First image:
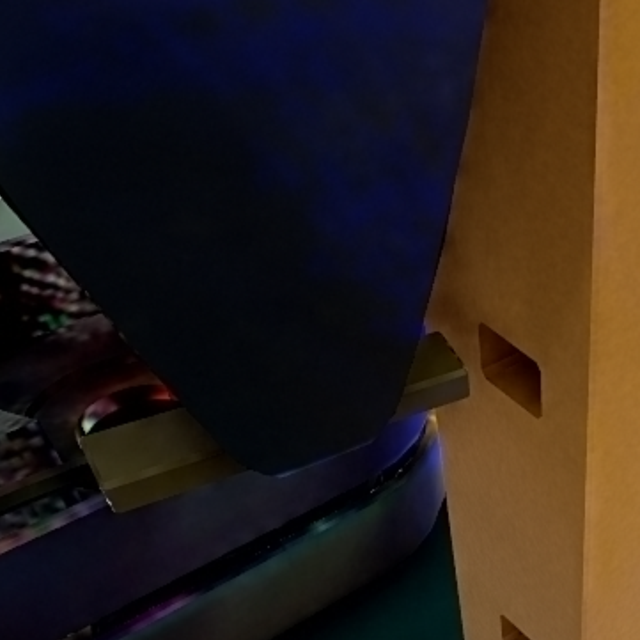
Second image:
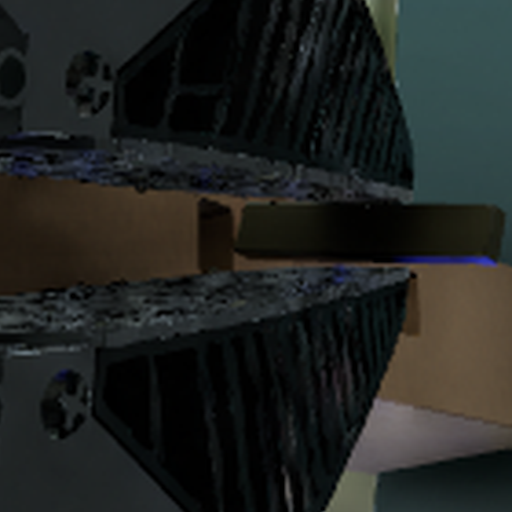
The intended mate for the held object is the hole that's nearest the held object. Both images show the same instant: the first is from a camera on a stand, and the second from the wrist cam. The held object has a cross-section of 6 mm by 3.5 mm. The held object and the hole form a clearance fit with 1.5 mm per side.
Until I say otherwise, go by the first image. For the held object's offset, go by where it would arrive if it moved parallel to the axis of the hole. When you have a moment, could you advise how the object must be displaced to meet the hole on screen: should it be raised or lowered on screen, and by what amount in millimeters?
Lowered, 2.6 mm
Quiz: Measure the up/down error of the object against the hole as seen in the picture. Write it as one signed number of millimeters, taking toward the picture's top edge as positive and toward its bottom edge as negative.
+2.6 mm
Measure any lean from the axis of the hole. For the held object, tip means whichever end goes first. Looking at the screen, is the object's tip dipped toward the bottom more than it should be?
Yes
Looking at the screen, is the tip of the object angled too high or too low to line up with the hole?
Too low
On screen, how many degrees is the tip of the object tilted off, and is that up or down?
7°, down
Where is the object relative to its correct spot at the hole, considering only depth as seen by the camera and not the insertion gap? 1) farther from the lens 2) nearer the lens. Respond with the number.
2
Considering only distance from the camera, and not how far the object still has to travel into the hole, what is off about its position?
It is too close to the camera
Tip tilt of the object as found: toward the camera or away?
As found, the tip is tilted 9° toward the camera.
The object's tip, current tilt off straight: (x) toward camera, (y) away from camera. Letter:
x
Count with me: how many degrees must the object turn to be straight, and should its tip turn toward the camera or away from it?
9 degrees, away from the camera.
